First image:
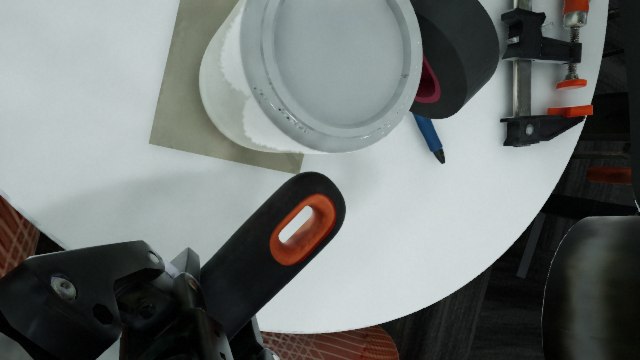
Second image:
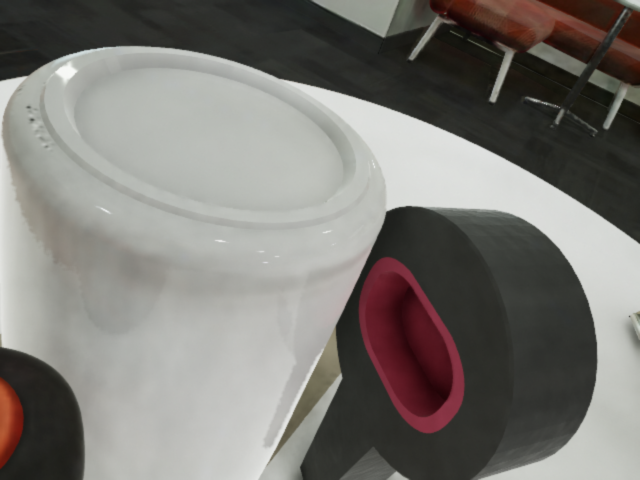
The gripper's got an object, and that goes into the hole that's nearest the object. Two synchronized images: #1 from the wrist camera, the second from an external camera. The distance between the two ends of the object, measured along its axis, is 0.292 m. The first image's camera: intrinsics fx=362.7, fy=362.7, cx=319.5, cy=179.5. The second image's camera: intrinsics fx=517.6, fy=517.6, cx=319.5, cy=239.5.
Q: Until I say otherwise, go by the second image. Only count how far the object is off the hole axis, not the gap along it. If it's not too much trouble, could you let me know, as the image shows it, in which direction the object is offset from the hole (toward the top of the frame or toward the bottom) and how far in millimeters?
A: Toward the bottom of the frame, 10.8 mm

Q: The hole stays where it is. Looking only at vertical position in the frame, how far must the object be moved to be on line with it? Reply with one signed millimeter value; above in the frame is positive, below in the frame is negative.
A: +10.8 mm

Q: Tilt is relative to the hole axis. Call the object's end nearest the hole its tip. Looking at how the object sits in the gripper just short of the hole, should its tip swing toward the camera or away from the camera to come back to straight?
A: Its tip should swing 3° away from the camera.

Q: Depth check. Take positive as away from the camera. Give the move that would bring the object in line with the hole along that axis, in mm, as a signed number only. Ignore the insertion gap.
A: +15.2

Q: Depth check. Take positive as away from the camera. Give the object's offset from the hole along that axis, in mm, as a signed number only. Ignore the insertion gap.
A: -15.2

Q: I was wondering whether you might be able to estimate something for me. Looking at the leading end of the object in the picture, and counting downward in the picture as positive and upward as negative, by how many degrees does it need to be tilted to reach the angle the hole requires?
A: +3°

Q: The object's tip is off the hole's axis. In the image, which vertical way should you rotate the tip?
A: Down
